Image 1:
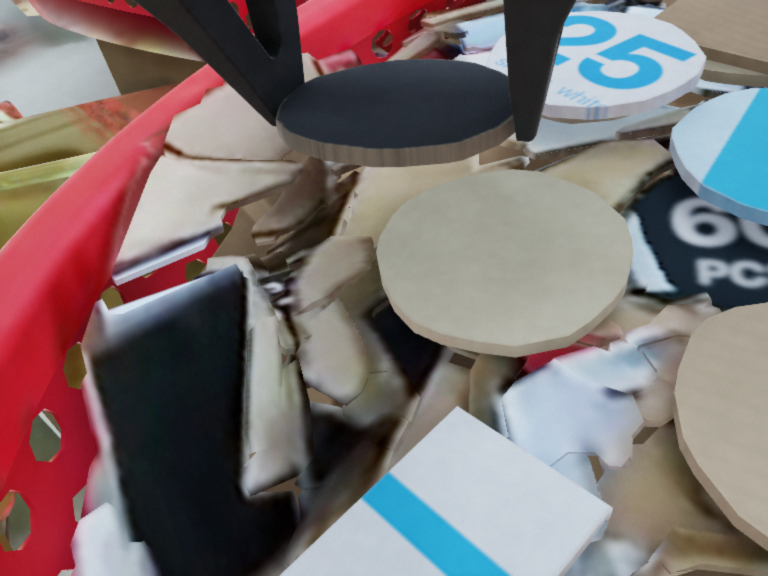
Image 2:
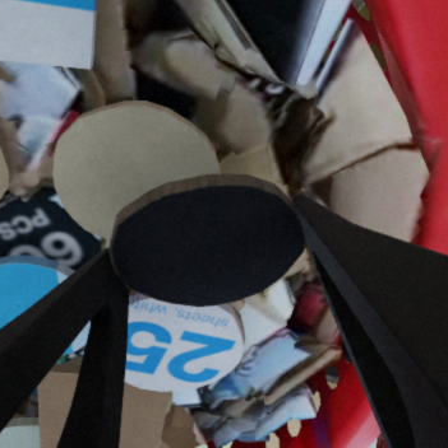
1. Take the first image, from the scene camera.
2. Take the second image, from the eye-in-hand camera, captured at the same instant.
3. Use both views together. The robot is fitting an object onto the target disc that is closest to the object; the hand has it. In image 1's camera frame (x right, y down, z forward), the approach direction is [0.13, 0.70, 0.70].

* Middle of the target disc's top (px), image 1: (502, 246)
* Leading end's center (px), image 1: (401, 114)
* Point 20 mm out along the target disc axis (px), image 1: (501, 176)
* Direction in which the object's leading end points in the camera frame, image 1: [0.08, 0.81, 0.59]
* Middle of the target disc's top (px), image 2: (136, 181)
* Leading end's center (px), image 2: (207, 240)
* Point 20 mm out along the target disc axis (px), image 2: (127, 221)
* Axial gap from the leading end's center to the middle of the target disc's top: 30 mm
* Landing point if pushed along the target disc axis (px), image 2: (204, 177)
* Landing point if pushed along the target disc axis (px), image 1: (414, 218)

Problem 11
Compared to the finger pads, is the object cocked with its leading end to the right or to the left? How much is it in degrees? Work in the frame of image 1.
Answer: 0°

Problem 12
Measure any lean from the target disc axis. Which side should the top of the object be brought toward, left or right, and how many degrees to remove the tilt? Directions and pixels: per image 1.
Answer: Left, 2°

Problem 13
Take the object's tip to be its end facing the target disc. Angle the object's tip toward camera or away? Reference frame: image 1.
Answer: away

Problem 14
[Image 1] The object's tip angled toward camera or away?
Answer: toward

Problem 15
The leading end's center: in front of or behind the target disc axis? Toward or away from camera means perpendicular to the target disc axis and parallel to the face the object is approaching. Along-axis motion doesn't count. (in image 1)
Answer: Behind
